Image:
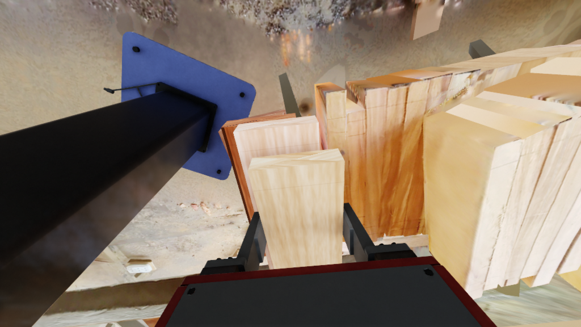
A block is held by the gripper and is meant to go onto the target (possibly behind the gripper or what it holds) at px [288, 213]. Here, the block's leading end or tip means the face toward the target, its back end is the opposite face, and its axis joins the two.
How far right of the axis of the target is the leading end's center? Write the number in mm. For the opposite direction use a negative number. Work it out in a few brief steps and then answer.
Leading end at [304, 231], target at [288, 213]
Gap along the axis ≈ 9.2 mm
Pushed straight on, it lands at [303, 225]
Its miss has a component of 13.8 px right
Scale that way ≈ 0.88 px/mm
Offset = 13.8 / 0.88 = 15.7 mm
So: 15.7
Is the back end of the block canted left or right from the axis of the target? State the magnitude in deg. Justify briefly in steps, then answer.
Leading end at [304, 231]
20 mm back along its center line: [305, 247]
If it were straight, that would be at [305, 247]
The difference has a component of 0.3 px left
At about 0.98 px/mm, that's 0.3 / 0.98 = 0.3 mm
Its back end leans asin(0.3 / 20) = 1° that way, so its leading end points right
So: Left, 1°
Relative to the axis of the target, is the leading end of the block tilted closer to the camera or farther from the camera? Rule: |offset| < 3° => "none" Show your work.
If it were straight, the block would be seen about 49° from end-on
It's seen about 50° from end-on
Its back end leans 50 - 49 = 1° farther from the camera, so its leading end points closer to the camera
So: none
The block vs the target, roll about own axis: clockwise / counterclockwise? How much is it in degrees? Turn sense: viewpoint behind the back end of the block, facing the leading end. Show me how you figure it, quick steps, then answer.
Across its leading end, its midline runs from [271, 234] to [337, 228]
Matched to the target, that would run from [271, 234] to [337, 229]
So it's rolled about 1° counterclockwise
So: Counterclockwise, 1°
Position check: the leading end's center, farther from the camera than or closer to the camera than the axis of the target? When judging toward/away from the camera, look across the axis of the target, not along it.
Farther
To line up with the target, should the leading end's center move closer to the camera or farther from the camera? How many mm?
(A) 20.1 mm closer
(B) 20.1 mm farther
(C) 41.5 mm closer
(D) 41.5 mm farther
A
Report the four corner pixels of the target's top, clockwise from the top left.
[232, 132], [319, 122], [324, 265], [269, 270]
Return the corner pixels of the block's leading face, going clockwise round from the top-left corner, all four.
[252, 157], [338, 148], [337, 279], [283, 283]
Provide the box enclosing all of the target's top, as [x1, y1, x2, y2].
[232, 122, 324, 270]
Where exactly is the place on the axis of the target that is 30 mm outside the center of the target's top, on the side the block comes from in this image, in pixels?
[289, 235]
